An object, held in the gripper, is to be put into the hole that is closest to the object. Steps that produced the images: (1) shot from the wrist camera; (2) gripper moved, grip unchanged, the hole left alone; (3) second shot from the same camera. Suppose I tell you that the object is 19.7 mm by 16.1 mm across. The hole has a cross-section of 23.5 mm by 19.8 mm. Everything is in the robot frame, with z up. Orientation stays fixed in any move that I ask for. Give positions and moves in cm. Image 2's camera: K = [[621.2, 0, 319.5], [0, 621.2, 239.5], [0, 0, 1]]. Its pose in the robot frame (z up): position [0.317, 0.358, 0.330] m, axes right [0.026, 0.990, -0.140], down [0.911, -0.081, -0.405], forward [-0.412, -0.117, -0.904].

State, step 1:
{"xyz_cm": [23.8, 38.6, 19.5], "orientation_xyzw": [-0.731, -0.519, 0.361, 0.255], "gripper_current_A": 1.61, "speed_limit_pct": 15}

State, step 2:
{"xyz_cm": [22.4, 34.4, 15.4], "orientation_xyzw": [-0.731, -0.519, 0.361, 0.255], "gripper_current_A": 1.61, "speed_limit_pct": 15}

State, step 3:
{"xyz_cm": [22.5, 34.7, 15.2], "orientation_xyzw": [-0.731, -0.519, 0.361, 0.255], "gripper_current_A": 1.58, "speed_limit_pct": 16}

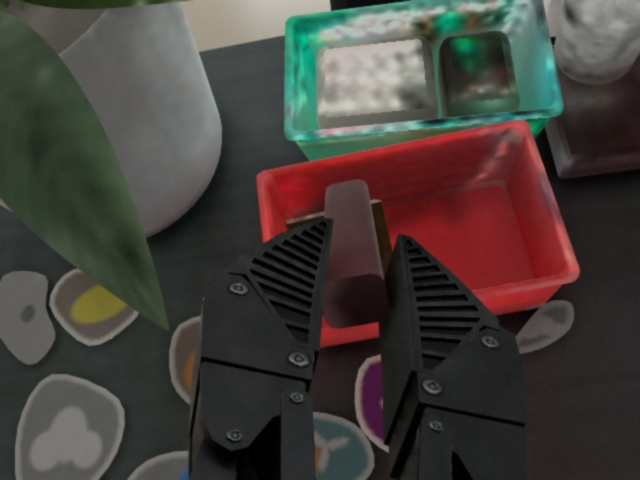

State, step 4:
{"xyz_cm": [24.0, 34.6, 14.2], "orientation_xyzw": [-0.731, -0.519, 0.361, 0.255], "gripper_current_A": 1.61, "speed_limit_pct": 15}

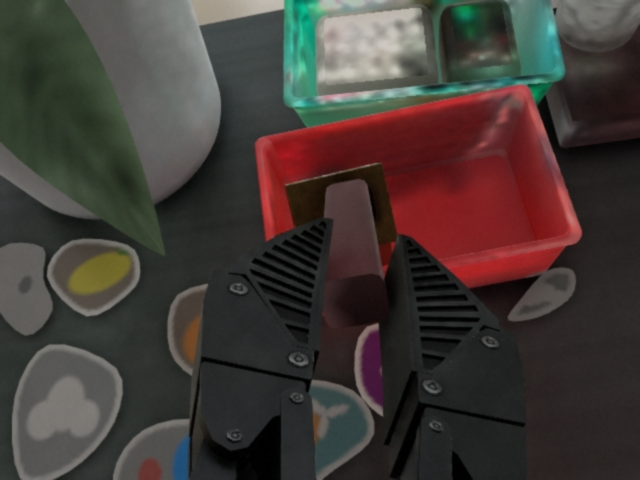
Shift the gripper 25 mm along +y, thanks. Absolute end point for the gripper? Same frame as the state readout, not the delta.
[24.0, 37.1, 14.2]

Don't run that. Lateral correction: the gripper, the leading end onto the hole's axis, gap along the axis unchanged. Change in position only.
[0.5, 0.3, -0.4]
